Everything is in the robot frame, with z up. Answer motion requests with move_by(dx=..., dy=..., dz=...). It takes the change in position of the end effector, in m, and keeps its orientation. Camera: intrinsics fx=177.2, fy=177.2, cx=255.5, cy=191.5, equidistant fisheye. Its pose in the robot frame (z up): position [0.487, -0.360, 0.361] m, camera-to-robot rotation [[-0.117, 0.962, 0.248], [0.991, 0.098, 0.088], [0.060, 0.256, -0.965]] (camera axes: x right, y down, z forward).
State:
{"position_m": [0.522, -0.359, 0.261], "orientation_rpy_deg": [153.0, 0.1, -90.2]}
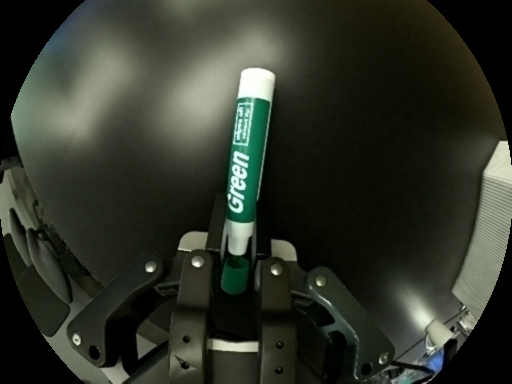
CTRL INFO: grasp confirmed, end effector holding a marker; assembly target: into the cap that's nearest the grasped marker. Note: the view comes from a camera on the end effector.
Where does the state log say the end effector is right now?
[0.522, -0.359, 0.261]
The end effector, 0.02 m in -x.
move_by(dx=-0.020, dy=0.000, dz=0.000)
